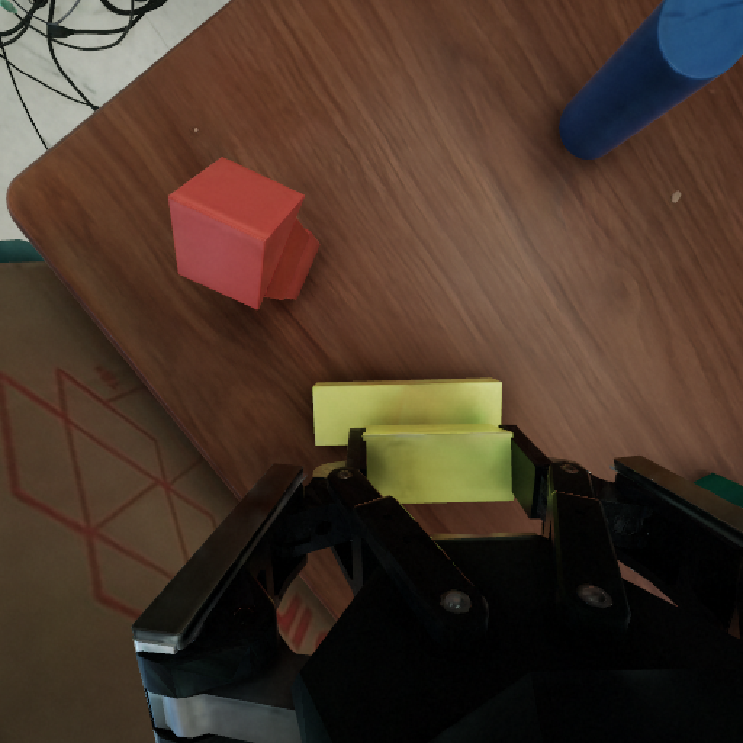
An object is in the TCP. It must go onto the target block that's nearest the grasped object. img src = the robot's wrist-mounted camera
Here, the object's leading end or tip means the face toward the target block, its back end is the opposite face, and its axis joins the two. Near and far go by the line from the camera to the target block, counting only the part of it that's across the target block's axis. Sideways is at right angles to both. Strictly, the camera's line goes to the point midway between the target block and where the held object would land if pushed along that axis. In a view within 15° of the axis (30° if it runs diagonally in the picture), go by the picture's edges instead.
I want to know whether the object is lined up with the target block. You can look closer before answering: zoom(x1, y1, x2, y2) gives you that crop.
zoom(230, 240, 630, 640)
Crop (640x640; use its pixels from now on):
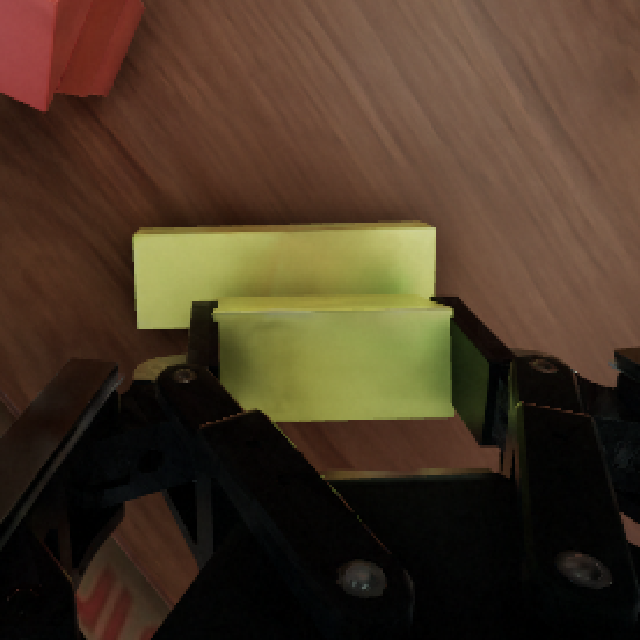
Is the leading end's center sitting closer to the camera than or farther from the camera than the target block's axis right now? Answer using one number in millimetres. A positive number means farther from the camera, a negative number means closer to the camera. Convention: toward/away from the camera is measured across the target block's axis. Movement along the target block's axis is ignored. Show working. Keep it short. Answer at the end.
Leading end at [315, 341], target block at [285, 279]
Gap along the axis ≈ 3.6 mm
Pushed straight on, it lands at [313, 337]
Its miss has a component of 64.6 px farther from the camera
Scale that way ≈ 3.21 px/mm
Offset = 64.6 / 3.21 = 20.1 mm
Answer: +20.1
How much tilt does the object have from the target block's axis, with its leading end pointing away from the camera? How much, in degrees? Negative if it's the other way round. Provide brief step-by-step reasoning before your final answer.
If it were straight, the object would be seen about 22° from end-on
It's seen about 16° from end-on
Its back end leans 22 - 16 = 6° closer to the camera, so its leading end points farther from the camera
Answer: +6
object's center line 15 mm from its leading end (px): [324, 354]
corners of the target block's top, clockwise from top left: [131, 234], [437, 226], [434, 323], [136, 331]
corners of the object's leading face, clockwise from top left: [213, 297], [415, 293], [416, 385], [215, 390]
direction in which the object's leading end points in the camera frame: [-0.02, -0.01, 1.00]
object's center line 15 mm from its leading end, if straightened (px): [324, 361]
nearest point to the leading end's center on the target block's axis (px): [286, 282]
